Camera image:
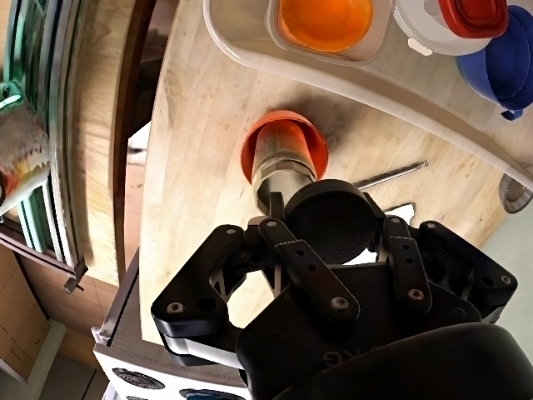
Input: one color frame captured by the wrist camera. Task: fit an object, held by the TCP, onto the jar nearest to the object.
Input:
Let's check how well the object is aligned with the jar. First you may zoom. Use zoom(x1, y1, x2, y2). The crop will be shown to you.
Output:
zoom(200, 110, 430, 340)
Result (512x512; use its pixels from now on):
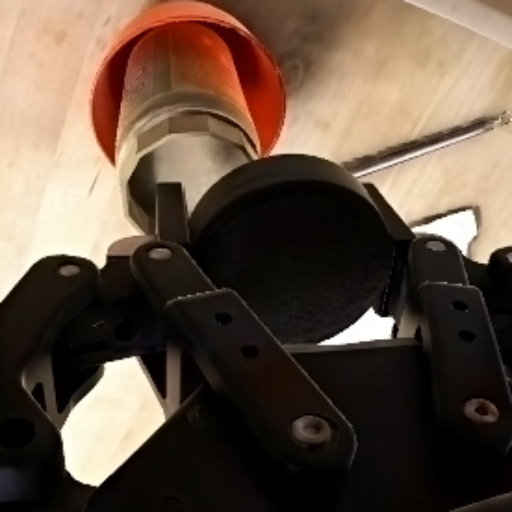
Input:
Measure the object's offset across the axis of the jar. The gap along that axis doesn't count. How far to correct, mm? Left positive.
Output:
20.7 mm
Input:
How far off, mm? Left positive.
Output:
-20.7 mm
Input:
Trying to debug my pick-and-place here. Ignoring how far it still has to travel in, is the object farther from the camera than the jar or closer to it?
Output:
Closer
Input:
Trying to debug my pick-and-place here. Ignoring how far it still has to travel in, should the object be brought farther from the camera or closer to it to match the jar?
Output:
Farther
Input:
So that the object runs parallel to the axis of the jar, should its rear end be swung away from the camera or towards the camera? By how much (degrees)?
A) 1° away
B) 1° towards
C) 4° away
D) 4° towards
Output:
C
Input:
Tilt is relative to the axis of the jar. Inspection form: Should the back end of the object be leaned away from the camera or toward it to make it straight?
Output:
The back end should be leaned 4° away from the camera.
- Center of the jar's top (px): (193, 195)
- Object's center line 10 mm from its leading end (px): (289, 264)
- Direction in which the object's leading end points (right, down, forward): [0.00, -0.48, 0.88]
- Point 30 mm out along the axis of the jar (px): (200, 259)
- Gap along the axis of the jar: 31.7 mm
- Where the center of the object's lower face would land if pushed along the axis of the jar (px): (260, 175)
